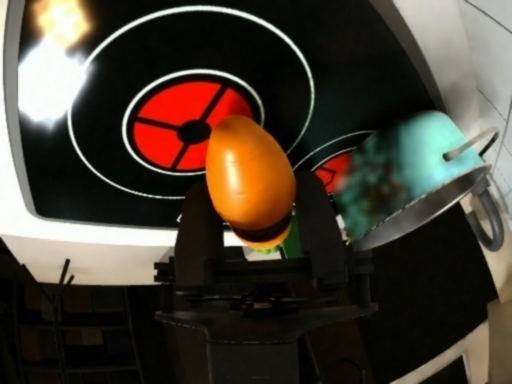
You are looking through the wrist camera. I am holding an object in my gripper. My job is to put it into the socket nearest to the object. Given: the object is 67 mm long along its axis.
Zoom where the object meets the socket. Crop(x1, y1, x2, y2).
crop(150, 10, 390, 250)
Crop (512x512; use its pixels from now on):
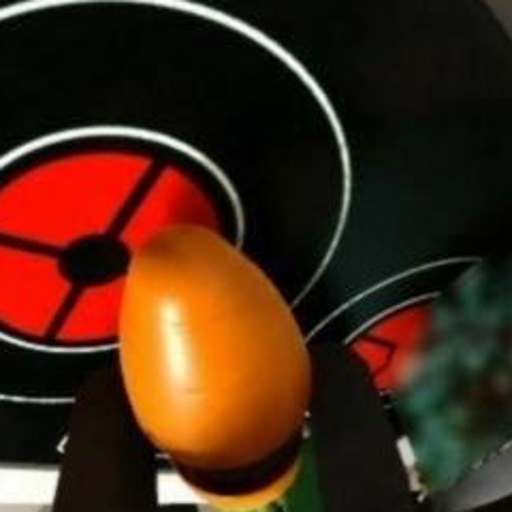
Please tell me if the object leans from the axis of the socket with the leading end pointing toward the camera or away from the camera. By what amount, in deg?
away, 3°
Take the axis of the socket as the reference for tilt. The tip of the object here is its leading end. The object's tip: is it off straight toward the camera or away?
Away, by 3°.
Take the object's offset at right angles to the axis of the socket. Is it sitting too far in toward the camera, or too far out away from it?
Too far in toward the camera
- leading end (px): (235, 420)
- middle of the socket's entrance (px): (232, 430)
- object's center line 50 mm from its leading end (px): (196, 309)
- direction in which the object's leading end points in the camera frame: [0.14, 0.42, 0.90]
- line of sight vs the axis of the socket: 24°
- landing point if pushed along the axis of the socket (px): (241, 436)
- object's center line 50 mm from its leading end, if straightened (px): (192, 298)
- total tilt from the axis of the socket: 3°
